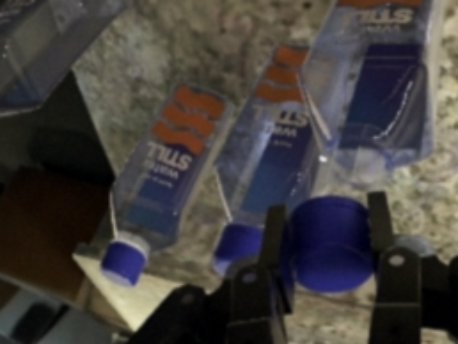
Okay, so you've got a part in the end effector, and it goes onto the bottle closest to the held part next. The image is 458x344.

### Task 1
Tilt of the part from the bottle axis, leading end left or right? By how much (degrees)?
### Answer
Left, 13°
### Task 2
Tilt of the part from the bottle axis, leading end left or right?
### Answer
Left
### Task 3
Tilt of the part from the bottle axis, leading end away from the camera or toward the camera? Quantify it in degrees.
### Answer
Away, 7°
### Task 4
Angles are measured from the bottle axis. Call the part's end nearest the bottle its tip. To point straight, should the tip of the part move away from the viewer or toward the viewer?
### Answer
toward
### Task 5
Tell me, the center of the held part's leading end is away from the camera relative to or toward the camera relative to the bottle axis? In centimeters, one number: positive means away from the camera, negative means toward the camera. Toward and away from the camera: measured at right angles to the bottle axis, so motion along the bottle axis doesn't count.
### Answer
-0.12
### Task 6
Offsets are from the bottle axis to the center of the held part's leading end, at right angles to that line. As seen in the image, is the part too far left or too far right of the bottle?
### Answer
Too far left
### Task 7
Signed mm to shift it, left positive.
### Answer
-4.3 mm
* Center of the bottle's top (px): (347, 201)
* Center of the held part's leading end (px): (330, 223)
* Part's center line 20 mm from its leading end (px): (332, 268)
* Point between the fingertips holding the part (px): (329, 222)
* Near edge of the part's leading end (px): (335, 195)
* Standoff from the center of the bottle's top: 1.29 cm
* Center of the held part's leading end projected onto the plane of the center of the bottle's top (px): (336, 197)
